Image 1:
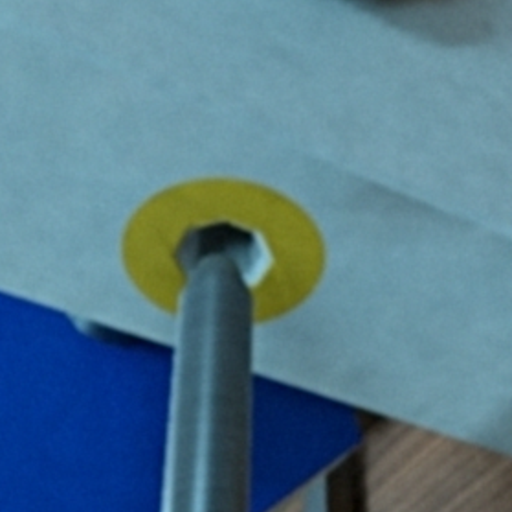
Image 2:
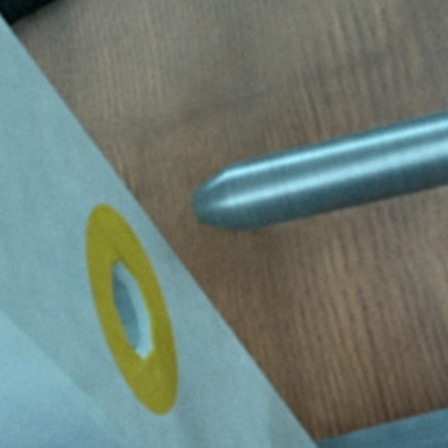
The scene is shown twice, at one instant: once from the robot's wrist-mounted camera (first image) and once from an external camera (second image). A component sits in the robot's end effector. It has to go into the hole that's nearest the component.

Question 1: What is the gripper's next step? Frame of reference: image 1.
Swing the component's rear end 5° closer to the camera, pivoting on its leading end. Shift the component 9.3 mm farther from the camera. Then guide it straight in.
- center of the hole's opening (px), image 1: (222, 259)
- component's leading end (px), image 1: (219, 264)
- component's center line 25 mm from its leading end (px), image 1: (208, 468)
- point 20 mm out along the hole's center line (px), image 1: (212, 385)
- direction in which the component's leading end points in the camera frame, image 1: [0.04, -0.86, 0.51]
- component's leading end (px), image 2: (196, 207)
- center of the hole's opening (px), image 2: (134, 309)
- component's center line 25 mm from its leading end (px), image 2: (412, 156)
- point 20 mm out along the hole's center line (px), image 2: (295, 258)
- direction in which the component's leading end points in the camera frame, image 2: [-0.92, 0.19, 0.33]
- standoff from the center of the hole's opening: 10.3 mm
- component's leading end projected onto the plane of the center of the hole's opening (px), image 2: (116, 235)
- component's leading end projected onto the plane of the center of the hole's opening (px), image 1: (224, 202)
